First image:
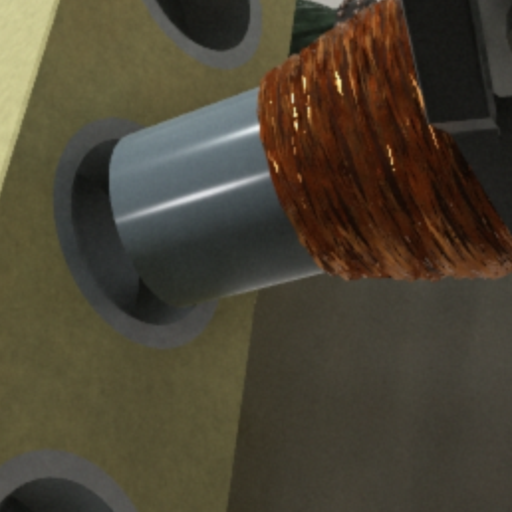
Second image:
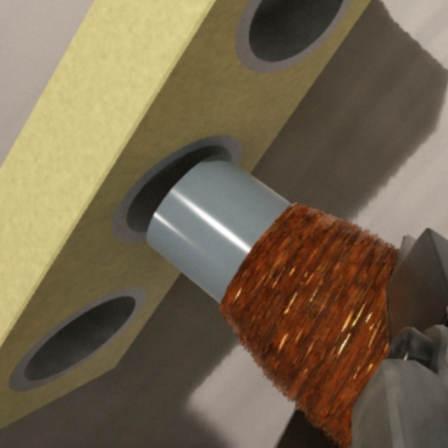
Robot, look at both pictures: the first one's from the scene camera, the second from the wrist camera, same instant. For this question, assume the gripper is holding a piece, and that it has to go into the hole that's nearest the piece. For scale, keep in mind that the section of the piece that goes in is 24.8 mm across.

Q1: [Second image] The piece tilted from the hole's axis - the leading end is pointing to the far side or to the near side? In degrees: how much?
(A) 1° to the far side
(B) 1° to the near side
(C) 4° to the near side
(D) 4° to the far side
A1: C

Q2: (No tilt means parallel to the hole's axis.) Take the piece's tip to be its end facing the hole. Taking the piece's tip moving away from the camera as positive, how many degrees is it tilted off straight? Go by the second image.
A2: -4°

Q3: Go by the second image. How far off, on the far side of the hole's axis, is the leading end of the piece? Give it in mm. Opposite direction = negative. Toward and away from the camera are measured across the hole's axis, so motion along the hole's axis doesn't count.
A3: -1

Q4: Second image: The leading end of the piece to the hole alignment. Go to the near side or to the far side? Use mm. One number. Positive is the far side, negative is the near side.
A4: +1

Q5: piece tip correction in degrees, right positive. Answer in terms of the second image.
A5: 12

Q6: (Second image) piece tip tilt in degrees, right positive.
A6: -12
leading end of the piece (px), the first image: (159,219)
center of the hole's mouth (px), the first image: (142,229)
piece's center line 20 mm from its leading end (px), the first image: (295,177)
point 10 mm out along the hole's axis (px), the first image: (196,210)
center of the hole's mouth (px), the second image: (183,188)
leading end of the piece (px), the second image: (190,199)
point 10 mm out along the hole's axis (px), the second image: (206,219)
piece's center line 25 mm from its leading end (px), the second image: (273,264)
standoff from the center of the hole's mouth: 4 mm
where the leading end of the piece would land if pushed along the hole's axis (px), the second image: (181,188)
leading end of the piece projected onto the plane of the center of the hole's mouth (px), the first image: (139,226)

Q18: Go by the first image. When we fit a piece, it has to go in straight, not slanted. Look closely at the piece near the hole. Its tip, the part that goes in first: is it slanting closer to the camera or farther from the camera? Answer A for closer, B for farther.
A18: A

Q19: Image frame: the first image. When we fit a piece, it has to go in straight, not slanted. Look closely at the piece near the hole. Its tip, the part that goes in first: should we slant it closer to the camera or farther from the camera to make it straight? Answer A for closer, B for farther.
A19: B
